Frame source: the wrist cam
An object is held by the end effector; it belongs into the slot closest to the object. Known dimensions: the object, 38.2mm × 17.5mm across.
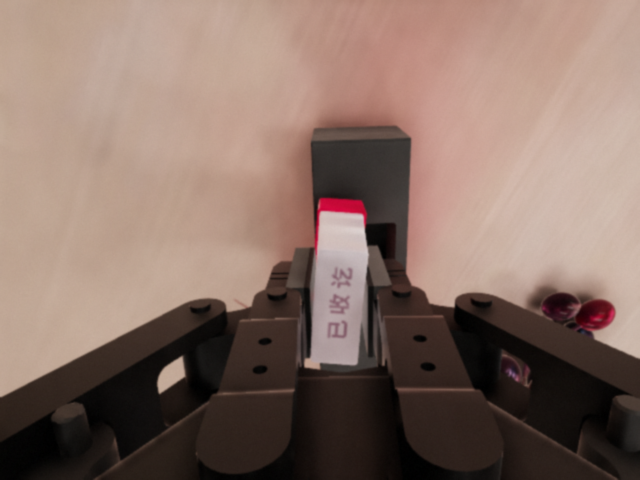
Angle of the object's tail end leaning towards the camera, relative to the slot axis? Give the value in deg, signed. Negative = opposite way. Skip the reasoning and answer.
5
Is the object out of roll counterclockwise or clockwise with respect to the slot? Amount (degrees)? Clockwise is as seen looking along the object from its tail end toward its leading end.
6° clockwise
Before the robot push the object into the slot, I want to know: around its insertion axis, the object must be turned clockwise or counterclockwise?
Counterclockwise
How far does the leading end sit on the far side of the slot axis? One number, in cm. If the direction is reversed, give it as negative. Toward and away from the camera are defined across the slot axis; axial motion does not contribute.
-1.43
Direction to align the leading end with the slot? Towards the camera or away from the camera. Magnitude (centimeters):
1.43 cm away
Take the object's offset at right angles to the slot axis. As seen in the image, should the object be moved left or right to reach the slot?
Right
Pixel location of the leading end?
(336, 244)
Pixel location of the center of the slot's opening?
(371, 268)
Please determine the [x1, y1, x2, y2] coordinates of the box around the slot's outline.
[348, 222, 396, 310]
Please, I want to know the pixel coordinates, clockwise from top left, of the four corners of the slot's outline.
(348, 224), (396, 222), (393, 309), (349, 310)
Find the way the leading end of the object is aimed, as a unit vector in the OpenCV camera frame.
[0.03, -0.27, 0.96]
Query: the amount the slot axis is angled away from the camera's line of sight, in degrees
25
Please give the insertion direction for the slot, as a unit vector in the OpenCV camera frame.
[0.02, -0.36, 0.93]
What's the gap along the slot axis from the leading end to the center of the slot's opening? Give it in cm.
0.34 cm
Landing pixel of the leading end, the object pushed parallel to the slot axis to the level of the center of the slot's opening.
(336, 241)
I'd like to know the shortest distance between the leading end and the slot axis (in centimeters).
1.93
